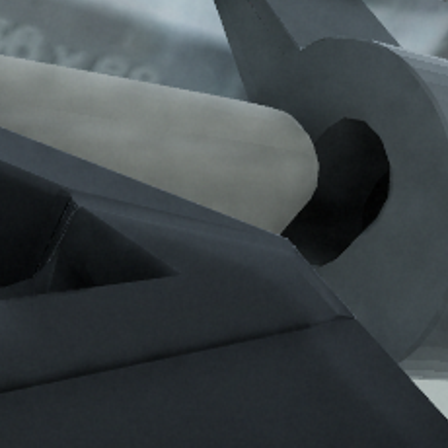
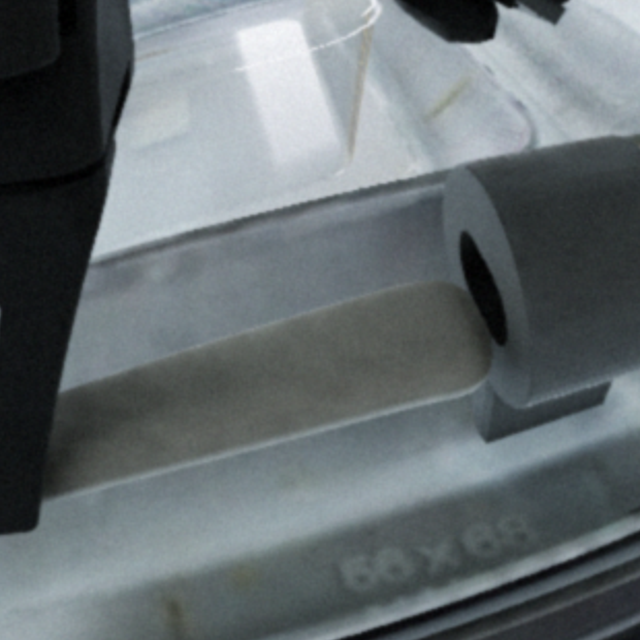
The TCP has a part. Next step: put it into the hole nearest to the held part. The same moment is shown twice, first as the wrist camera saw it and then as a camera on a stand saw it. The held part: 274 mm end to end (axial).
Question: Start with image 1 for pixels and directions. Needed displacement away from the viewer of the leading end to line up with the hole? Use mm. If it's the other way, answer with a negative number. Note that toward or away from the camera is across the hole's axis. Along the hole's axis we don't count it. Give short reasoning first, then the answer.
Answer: Image 1: leading end at [289, 186], hole at [330, 193]
Image 2: leading end at [481, 325], hole at [481, 287]
Let g be the gap along the axis, d the offset away from image 1's camera, and s the offset downward in image 1
s ≈ 0.0 mm
In image 1 it looks 6.5 mm out along the axis: 0.72 g + 0.7 d = 6.5
In image 2 it looks 7.3 mm across the axis (down is positive): 1.0 d = 7.3
Solving: g = 1.9 mm, d = 7.3 mm
Final answer: -7.3

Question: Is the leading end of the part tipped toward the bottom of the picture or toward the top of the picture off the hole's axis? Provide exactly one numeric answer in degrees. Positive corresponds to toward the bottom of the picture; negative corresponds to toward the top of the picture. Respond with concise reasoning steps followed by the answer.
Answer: Leading end at [289, 186]
30 mm back along its center line: [136, 162]
If it were straight, that would be at [137, 163]
The difference has a component of 0.8 px toward the top of the picture
At about 7.01 px/mm, that's 0.8 / 7.01 = 0.1 mm
Its rear end leans asin(0.1 / 30) = 0° that way
Final answer: 0

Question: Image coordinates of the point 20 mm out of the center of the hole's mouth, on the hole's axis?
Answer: [230, 177]

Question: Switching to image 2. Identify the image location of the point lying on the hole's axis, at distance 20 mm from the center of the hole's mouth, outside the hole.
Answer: [384, 313]

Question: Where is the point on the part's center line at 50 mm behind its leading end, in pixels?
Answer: [234, 398]

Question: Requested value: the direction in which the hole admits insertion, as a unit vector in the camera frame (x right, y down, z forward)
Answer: [0.93, -0.26, 0.27]

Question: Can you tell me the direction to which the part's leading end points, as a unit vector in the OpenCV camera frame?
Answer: [0.92, -0.28, 0.26]

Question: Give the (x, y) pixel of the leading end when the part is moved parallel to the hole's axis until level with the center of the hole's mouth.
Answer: [491, 323]

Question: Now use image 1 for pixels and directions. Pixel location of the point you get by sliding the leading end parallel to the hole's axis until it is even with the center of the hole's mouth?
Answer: [298, 188]
